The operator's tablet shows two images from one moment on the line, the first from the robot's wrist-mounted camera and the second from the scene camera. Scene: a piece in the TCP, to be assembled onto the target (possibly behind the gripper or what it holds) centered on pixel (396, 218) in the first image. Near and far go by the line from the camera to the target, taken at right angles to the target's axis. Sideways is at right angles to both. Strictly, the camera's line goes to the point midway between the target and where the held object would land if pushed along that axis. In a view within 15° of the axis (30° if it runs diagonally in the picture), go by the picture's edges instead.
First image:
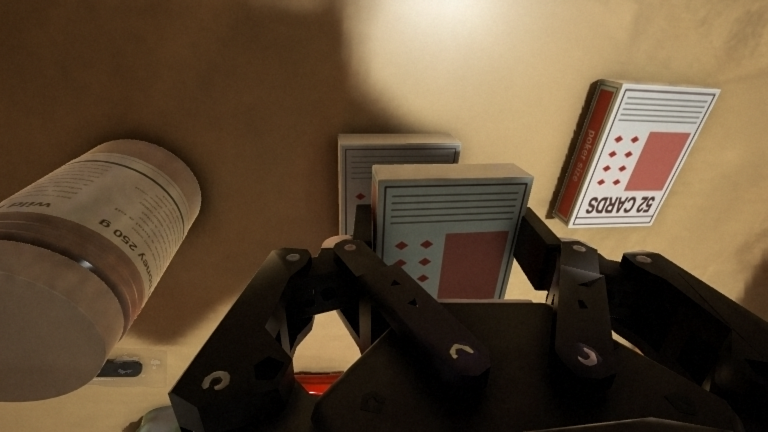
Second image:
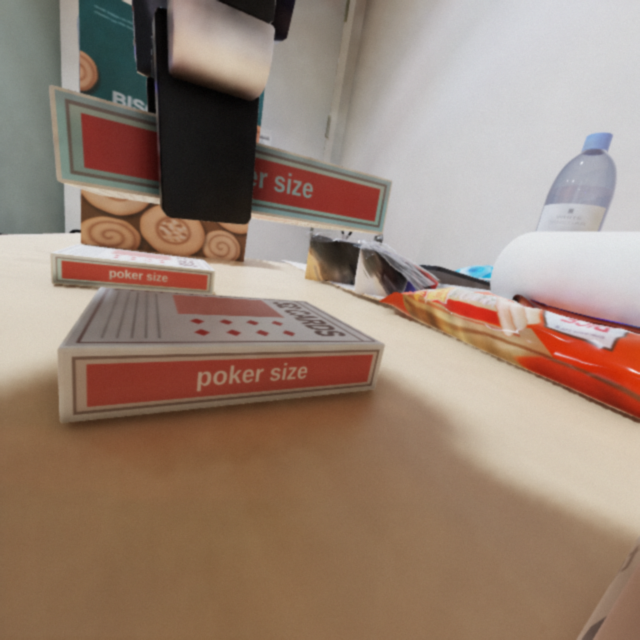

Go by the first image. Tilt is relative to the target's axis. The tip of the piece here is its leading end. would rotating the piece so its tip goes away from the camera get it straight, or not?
no
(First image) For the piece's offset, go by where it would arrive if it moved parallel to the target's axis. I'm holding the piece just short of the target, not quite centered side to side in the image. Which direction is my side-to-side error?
Rightward.
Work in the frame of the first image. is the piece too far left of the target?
no
